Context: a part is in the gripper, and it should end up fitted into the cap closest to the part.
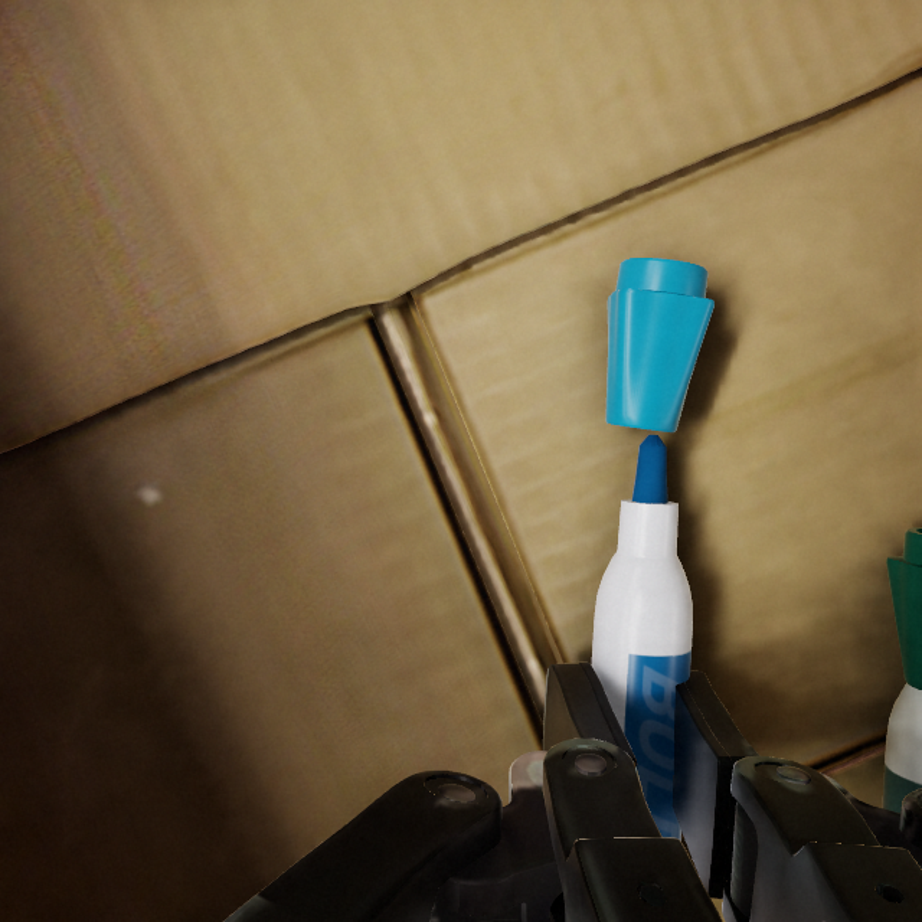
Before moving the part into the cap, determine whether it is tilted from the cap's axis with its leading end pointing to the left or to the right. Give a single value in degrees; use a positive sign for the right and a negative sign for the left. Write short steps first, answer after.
Leading end at (653,434)
50 mm back along its center line: (637,711)
If it were straight, that would be at (613,706)
The difference has a component of 25.0 px to the right
At about 5.66 px/mm, that's 25.0 / 5.66 = 4.4 mm
Its rear end leans asin(4.4 / 50) = 5° that way, so its leading end points to the left
So: -5
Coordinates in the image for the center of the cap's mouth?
(640,428)
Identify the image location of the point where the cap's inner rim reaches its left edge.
(609,423)
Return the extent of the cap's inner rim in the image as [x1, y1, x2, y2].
[609, 423, 672, 432]
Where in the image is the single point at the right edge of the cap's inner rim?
(672,432)
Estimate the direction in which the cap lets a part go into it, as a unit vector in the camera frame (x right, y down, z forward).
[0.13, -0.99, -0.08]
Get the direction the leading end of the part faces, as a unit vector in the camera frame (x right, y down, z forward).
[0.05, -1.00, -0.05]
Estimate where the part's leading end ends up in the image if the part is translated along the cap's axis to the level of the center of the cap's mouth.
(654,429)
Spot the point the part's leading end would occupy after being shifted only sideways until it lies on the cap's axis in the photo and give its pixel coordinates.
(639,433)
